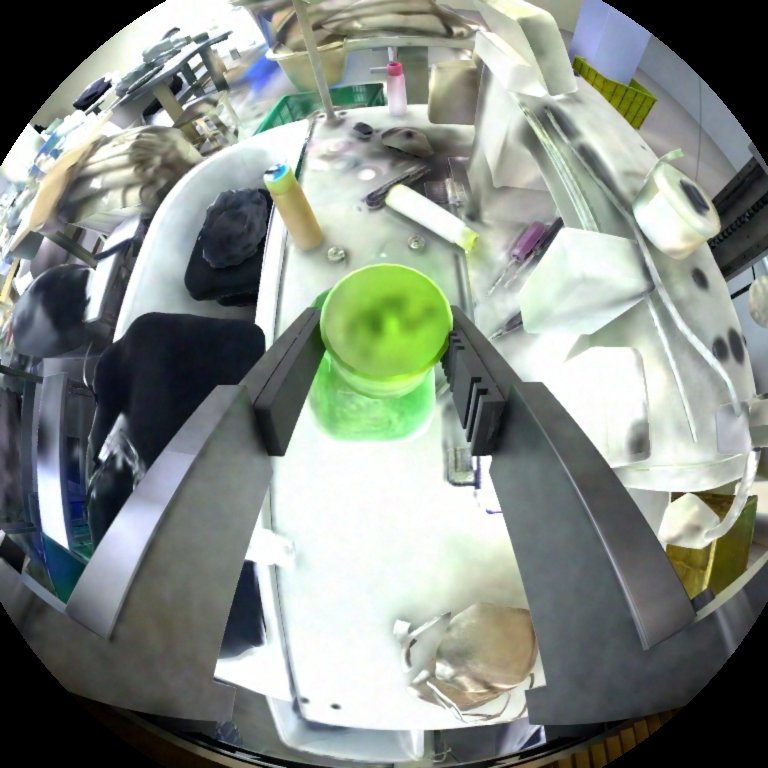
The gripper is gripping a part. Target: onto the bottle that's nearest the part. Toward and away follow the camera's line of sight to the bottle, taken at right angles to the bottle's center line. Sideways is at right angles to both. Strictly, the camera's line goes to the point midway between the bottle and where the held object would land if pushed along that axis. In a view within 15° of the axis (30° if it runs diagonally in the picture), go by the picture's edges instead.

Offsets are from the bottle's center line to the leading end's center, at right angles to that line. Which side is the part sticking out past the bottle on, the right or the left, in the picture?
right
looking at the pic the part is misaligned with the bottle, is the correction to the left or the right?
to the left
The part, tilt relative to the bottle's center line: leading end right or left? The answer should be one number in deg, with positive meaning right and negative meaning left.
-3
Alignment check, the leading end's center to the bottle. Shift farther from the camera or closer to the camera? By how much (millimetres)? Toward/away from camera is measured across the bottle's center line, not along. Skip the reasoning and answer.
farther, 19.7 mm
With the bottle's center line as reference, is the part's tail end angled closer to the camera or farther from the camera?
closer
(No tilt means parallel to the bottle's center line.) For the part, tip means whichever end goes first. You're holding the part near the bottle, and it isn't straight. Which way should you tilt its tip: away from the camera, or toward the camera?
toward
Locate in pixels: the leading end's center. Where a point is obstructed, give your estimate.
x=382, y=347
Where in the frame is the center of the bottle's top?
x=341, y=316
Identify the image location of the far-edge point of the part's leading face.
x=362, y=303
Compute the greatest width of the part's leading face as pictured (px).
104 px
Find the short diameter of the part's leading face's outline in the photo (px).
99 px
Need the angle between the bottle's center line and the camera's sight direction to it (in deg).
27°
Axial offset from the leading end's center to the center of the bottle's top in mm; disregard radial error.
3.9 mm
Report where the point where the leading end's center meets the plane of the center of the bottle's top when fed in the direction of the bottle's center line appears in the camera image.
x=383, y=351
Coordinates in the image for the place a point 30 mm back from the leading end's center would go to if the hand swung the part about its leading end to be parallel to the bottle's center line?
x=372, y=312
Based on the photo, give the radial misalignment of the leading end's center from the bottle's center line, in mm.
21.7 mm
